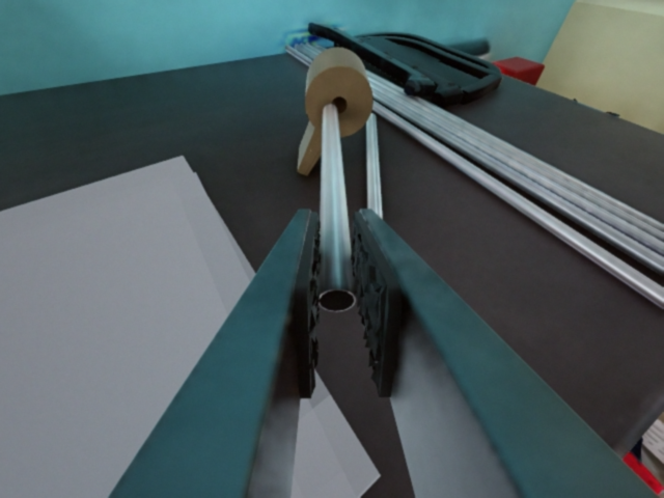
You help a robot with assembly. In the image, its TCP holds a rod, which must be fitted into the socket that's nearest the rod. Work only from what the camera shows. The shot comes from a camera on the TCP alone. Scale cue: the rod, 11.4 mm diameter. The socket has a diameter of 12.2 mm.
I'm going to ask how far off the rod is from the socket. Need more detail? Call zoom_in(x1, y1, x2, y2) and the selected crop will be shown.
zoom_in(260, 60, 370, 170)
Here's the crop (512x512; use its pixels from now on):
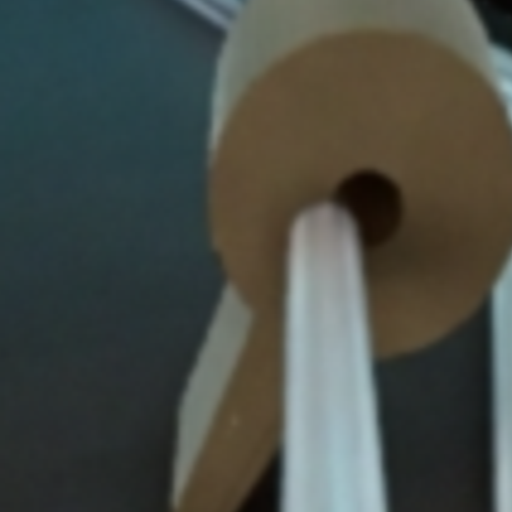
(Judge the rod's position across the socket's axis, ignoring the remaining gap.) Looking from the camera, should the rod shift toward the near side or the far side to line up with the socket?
Near side
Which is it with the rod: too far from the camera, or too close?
Too far from the camera, 2 mm.
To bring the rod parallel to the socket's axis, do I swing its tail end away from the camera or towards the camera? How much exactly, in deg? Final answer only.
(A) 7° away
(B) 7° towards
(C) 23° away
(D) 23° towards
A
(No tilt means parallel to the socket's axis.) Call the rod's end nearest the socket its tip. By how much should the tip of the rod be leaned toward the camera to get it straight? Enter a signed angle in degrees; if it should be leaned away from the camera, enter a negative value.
7°
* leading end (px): (324, 239)
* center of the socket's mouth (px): (366, 210)
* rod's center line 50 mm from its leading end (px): (328, 359)
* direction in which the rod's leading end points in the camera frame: [-0.02, -0.69, 0.72]
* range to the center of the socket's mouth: 23.5 cm
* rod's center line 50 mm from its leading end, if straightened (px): (334, 399)
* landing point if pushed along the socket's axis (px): (324, 230)
